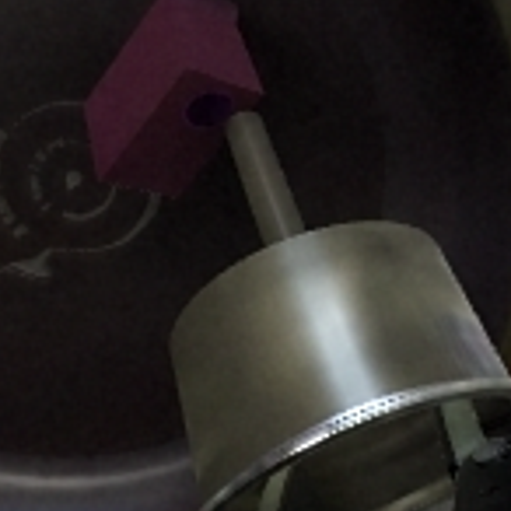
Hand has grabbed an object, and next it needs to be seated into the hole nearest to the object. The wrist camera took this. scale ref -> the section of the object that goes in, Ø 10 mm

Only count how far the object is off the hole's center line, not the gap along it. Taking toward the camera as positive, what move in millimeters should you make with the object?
8.6 mm
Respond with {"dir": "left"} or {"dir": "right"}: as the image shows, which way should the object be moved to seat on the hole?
{"dir": "left"}
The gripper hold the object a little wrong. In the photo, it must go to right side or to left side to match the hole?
Left side
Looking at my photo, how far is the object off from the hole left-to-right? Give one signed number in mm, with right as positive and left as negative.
+6.7 mm
